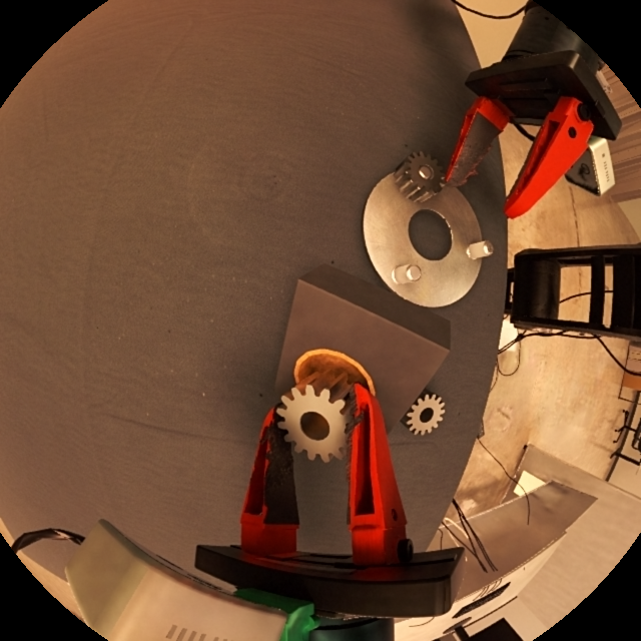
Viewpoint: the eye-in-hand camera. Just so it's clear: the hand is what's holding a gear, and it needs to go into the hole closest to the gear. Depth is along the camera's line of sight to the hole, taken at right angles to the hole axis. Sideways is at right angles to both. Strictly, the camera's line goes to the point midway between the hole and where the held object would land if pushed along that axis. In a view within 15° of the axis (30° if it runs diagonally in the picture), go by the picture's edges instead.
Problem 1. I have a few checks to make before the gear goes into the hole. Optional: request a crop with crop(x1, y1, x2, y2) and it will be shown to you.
crop(270, 310, 420, 460)
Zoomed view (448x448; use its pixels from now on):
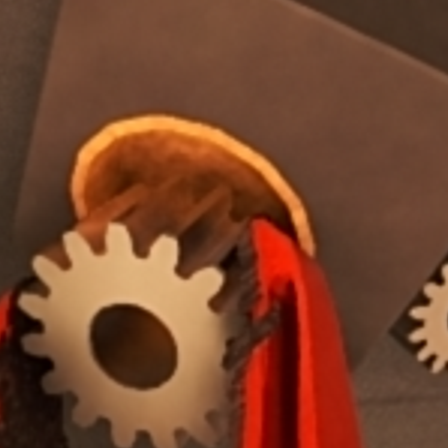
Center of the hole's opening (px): (186, 228)
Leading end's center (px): (190, 285)
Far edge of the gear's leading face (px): (137, 359)
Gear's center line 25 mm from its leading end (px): (133, 345)
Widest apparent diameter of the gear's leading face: 228 px
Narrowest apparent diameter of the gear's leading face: 194 px
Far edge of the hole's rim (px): (149, 291)
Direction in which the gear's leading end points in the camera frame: [0.40, -0.10, 0.91]
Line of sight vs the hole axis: 46 degrees
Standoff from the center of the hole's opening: 0.8 cm
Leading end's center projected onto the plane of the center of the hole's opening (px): (207, 256)
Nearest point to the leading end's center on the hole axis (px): (168, 256)
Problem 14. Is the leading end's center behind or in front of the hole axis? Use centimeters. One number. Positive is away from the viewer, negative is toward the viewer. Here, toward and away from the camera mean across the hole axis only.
0.4
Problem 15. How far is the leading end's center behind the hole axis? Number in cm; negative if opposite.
0.4
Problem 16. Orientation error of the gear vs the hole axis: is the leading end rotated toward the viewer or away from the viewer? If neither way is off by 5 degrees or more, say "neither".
Away
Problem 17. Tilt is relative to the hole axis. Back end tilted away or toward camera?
toward
